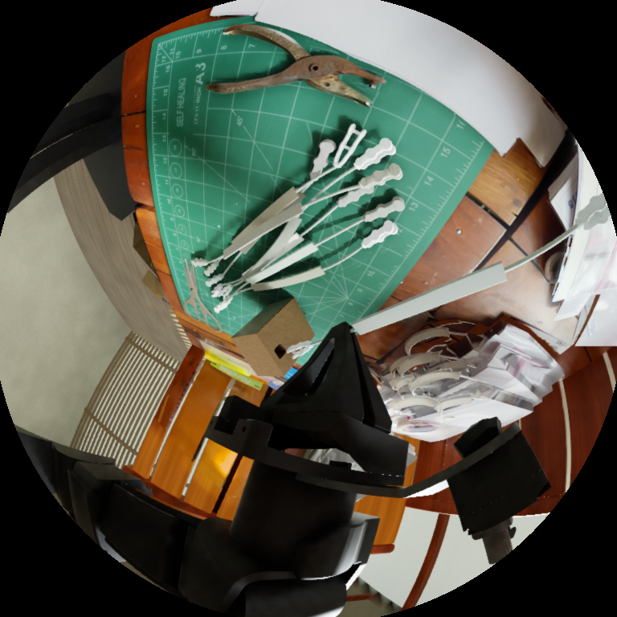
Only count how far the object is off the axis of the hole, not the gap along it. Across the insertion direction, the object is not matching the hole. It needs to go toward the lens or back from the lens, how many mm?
Back from the lens, 8.9 mm.

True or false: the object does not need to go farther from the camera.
False

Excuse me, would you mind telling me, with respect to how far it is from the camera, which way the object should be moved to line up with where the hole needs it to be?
Farther from the camera

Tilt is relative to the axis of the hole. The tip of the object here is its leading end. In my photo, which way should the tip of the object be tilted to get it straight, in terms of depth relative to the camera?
Toward the camera

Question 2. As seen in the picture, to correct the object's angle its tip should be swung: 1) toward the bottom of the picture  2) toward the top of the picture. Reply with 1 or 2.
2

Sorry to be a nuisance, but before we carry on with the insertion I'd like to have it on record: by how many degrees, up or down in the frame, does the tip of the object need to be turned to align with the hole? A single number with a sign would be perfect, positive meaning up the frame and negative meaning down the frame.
+9°

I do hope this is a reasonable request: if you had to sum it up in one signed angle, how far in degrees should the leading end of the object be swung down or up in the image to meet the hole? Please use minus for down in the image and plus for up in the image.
+9°

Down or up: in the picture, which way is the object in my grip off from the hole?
down
